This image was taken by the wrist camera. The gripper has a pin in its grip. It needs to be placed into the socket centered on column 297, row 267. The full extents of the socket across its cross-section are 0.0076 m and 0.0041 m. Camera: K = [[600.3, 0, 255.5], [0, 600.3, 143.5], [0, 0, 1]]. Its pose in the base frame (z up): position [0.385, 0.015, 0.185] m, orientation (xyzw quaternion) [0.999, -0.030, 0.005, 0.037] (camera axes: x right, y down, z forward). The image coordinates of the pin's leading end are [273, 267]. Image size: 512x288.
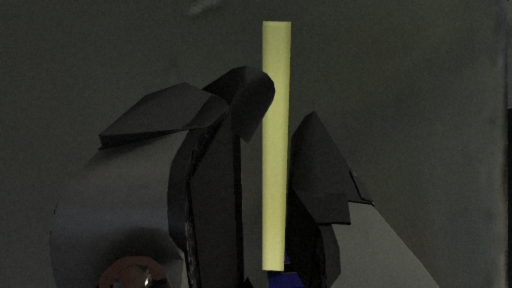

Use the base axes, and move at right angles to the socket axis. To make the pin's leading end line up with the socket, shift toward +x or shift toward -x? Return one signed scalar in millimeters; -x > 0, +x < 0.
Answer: -6.3

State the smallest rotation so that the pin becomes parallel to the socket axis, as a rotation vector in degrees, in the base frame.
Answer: [-13, -1, 2]

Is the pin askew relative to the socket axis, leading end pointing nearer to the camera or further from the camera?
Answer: Further

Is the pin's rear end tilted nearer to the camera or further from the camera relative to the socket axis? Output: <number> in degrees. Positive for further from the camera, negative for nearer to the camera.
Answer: -13

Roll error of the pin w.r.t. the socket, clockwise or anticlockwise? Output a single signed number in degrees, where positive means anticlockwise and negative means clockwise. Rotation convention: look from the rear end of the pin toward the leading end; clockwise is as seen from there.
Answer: -5

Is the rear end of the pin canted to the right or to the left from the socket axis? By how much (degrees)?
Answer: 3 degrees right

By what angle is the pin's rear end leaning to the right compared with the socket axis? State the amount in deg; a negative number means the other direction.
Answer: +3

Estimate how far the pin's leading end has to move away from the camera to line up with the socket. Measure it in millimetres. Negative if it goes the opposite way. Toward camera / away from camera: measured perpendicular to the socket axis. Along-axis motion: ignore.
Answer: +1.4

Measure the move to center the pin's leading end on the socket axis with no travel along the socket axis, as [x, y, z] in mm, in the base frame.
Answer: [6.3, 0.3, -1.1]
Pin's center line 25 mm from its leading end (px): [274, 191]
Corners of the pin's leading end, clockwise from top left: [262, 264], [283, 265], [283, 270], [262, 269]
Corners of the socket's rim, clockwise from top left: [282, 263], [311, 262], [313, 271], [283, 272]
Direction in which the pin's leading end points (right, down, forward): [0.01, 0.82, 0.57]
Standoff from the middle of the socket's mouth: 1.1 mm
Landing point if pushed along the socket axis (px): [273, 271]
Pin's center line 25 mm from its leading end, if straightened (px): [268, 178]
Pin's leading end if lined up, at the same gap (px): [297, 263]
